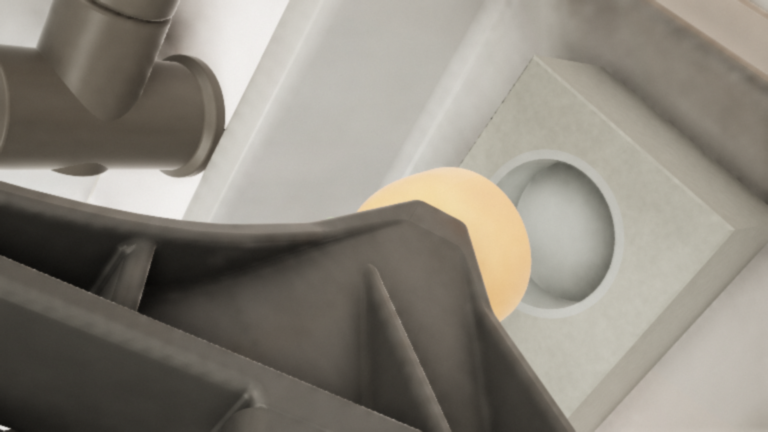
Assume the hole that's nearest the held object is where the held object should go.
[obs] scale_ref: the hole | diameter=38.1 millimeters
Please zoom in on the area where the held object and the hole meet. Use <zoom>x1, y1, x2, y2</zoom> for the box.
<zoom>270, 42, 660, 432</zoom>
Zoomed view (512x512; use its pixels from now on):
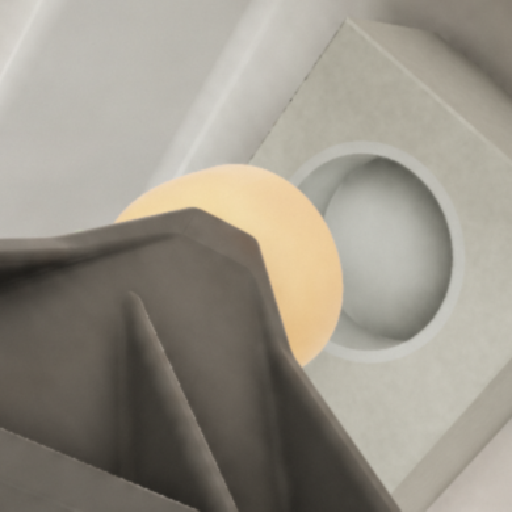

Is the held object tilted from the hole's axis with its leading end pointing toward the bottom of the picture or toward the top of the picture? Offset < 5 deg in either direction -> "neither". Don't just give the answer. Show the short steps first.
Leading end at [244, 271]
10 mm back along its center line: [213, 287]
If it were straight, that would be at [208, 275]
The difference has a component of 12.2 px toward the bottom of the picture
At about 6.2 px/mm, that's 12.2 / 6.2 = 2.0 mm
Its back end leans asin(2.0 / 10) = 12° that way, so its leading end points toward the top of the picture
Final answer: Up

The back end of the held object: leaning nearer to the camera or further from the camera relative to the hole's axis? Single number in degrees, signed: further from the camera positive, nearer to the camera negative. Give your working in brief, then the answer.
Leading end at [244, 271]
10 mm back along its center line: [213, 287]
If it were straight, that would be at [208, 275]
The difference has a component of 3.0 px nearer to the camera
At about 4.94 px/mm, that's 3.0 / 4.94 = 0.6 mm
Its back end leans asin(0.6 / 10) = 3° that way, so its leading end points further from the camera
Final answer: -3
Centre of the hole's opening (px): [360, 253]
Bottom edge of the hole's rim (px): [372, 352]
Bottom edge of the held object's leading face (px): [268, 376]
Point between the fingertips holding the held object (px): [156, 293]
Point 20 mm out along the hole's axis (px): [304, 259]
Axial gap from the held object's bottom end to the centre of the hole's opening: 37.7 mm
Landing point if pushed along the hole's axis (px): [358, 257]
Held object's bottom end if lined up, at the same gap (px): [246, 266]
